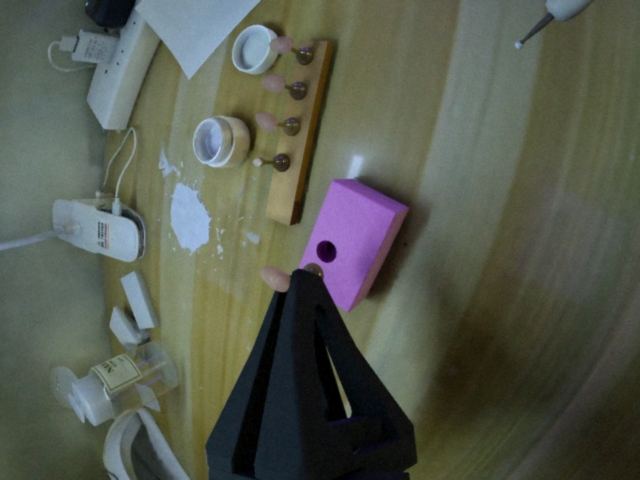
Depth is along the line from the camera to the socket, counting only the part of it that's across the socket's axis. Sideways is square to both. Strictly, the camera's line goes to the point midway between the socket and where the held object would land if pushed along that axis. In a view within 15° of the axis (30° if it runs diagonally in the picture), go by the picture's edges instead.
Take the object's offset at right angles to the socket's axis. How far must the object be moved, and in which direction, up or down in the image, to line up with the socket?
7.7 mm up
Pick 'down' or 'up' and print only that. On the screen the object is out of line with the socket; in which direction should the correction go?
up
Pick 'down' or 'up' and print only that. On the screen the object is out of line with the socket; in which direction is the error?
down
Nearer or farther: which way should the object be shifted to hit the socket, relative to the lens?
Farther
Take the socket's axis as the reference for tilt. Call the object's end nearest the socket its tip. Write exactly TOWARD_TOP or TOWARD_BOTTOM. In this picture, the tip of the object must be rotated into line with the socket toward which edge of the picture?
TOWARD_TOP
